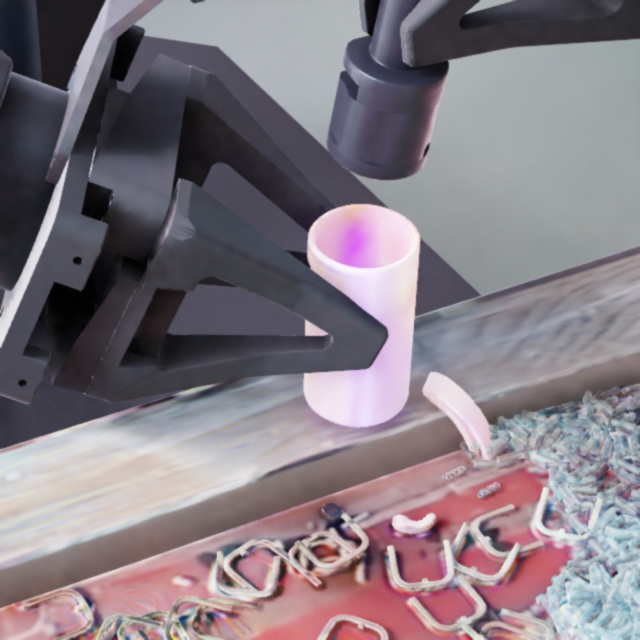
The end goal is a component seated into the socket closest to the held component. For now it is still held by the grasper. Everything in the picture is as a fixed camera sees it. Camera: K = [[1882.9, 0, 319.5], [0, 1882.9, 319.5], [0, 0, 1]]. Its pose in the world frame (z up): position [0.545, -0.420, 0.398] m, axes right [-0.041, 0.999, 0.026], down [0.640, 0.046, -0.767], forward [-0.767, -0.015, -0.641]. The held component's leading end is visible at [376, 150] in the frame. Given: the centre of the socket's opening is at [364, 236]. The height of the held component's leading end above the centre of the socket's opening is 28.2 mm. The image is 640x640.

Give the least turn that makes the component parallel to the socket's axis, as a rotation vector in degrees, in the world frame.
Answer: [8, -2, 0]
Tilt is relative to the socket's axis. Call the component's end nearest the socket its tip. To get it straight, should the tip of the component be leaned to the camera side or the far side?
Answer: Lean it 2° to the camera side.
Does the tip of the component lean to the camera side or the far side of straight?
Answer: It leans to the far side, by 2°.
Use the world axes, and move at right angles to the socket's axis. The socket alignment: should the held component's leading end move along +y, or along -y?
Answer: -y
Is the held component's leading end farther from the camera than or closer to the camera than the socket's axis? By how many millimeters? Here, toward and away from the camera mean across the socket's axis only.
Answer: Farther, 1.2 mm
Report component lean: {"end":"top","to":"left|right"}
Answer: {"end":"top","to":"right"}
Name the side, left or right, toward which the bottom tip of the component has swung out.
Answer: left
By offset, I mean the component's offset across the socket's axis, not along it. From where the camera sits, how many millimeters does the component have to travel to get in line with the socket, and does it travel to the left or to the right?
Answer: 2.0 mm, to the left
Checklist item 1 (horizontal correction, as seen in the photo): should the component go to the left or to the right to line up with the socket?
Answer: Left
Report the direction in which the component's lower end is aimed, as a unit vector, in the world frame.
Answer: [-0.03, -0.13, -0.99]
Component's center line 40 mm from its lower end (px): [404, 26]
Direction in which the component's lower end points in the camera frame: [-0.16, 0.73, 0.66]
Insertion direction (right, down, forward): [-0.03, 0.77, 0.64]
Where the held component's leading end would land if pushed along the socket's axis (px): [371, 234]
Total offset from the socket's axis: 2.4 mm
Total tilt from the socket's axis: 8°
